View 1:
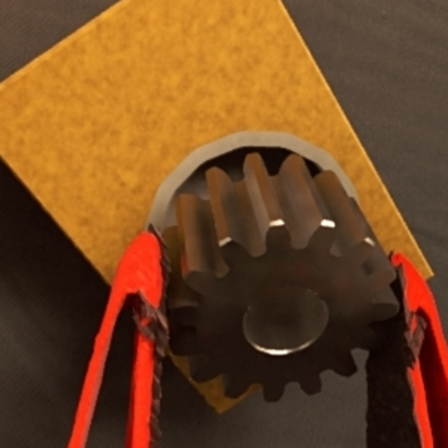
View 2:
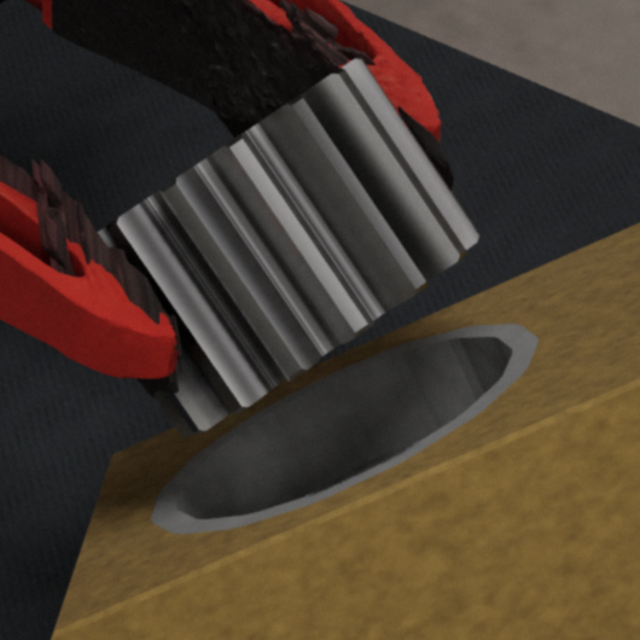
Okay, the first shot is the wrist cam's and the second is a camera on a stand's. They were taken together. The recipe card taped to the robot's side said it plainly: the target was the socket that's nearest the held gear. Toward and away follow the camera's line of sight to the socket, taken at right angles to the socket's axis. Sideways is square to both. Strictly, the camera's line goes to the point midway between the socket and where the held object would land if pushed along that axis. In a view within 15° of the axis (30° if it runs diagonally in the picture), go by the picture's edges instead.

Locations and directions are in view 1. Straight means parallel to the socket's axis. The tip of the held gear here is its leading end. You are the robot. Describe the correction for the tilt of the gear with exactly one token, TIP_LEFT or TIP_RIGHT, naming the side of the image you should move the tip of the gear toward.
TIP_LEFT
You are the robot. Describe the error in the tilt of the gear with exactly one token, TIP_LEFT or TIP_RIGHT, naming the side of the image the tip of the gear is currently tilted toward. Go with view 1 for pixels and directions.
TIP_RIGHT
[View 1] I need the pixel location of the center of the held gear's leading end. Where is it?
(262, 241)
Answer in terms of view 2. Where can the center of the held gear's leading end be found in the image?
(332, 337)
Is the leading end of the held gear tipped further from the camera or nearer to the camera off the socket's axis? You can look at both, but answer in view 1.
Nearer
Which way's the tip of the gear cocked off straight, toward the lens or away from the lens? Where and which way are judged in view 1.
Toward
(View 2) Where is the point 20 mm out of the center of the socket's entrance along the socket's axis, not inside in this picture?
(271, 277)
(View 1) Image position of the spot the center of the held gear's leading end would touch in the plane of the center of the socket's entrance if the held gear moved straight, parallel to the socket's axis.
(253, 224)
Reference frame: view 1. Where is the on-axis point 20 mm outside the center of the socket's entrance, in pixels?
(275, 275)
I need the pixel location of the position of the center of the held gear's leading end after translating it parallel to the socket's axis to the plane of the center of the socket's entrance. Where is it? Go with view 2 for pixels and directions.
(370, 416)
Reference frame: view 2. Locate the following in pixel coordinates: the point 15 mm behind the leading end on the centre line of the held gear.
(261, 232)
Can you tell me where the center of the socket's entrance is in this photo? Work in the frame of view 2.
(343, 424)
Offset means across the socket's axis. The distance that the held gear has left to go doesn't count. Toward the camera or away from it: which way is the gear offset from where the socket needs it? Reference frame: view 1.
Toward
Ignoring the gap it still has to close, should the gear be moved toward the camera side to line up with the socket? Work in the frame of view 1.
No
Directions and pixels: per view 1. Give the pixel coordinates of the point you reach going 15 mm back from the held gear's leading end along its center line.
(275, 285)
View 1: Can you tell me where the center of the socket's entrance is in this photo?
(256, 240)
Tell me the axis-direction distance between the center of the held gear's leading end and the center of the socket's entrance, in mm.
10.7
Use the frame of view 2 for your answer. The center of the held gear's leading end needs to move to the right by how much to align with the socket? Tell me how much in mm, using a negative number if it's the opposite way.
-3.4
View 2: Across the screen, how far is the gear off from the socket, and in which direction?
3.4 mm to the right
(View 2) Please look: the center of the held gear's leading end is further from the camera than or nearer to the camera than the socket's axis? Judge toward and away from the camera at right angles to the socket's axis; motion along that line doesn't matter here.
Nearer
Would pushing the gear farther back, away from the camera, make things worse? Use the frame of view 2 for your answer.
No
